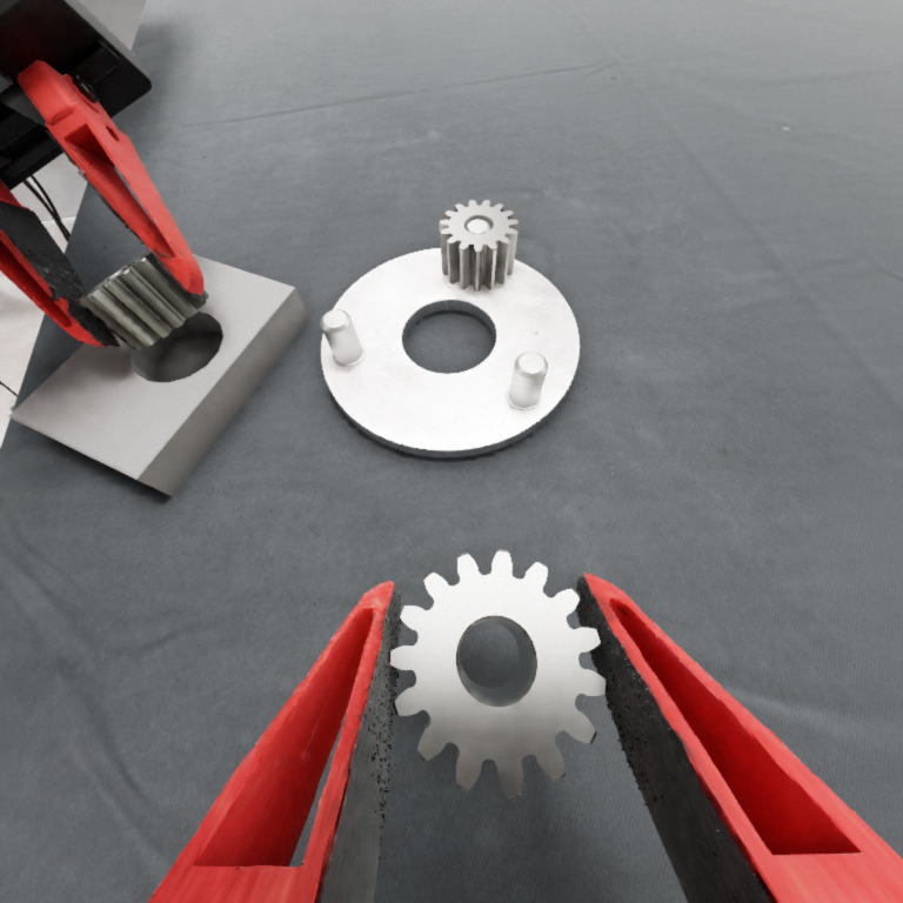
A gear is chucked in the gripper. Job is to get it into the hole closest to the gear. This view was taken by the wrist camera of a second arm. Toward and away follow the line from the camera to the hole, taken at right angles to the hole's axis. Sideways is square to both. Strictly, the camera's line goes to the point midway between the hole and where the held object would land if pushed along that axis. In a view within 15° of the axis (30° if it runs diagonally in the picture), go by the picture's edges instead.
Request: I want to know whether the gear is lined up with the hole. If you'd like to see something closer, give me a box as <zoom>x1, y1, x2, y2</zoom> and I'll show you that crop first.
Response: <zoom>80, 220, 310, 450</zoom>
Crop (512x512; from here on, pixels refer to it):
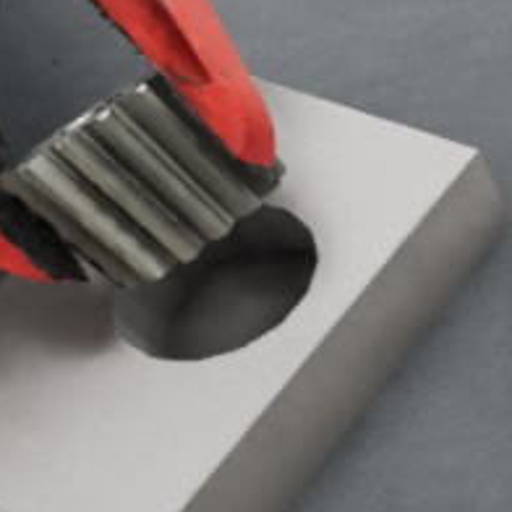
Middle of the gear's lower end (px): (205, 226)
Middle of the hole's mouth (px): (216, 278)
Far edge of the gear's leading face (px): (195, 213)
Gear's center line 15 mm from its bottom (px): (140, 164)
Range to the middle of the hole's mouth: 24.3 cm
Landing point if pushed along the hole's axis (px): (236, 258)

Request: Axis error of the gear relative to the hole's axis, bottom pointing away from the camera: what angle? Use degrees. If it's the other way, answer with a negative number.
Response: -27

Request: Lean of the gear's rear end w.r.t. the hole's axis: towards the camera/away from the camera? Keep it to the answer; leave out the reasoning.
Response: Away

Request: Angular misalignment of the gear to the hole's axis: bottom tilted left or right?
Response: Right

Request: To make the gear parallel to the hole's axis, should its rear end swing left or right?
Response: Right

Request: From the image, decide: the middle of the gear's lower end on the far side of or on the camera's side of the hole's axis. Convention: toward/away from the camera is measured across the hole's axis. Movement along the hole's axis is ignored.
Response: Far side

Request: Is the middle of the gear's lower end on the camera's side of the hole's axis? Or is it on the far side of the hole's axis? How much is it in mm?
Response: 1.5 mm to the far side
